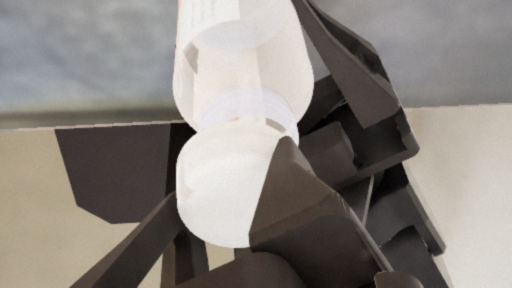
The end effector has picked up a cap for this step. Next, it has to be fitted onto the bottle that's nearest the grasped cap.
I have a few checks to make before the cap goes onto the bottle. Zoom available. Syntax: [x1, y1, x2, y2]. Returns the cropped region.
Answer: [170, 60, 360, 250]
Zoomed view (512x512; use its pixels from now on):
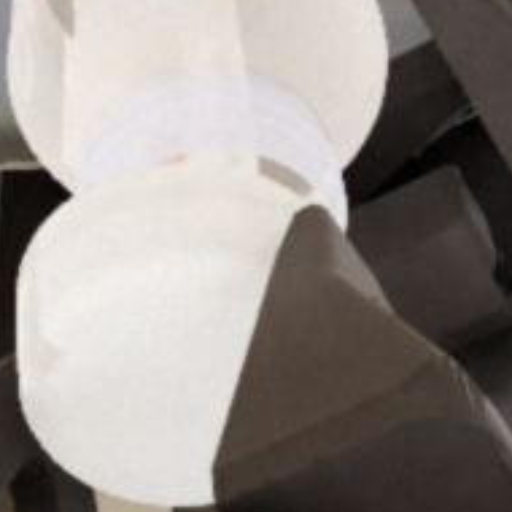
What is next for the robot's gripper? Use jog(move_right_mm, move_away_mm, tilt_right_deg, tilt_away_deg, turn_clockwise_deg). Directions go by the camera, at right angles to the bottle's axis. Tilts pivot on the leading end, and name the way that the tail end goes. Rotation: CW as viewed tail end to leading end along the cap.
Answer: jog(4.4, 0.1, 0, 1, 0)
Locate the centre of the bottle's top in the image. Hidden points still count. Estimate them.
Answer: (213, 249)
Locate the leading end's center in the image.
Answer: (183, 288)
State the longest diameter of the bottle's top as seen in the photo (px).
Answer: 265 px
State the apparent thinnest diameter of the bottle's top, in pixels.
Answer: 200 px
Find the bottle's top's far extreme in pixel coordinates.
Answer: (220, 345)
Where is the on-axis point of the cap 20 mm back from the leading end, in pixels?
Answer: (189, 399)
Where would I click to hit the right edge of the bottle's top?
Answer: (346, 239)
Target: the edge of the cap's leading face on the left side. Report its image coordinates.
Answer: (19, 300)
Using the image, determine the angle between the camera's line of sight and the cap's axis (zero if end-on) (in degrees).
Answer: 41 deg
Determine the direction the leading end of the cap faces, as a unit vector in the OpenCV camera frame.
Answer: [-0.06, -0.62, 0.78]
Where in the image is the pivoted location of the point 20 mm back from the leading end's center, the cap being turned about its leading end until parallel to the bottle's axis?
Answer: (190, 400)
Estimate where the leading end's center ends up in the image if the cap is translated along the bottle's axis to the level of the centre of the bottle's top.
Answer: (180, 251)
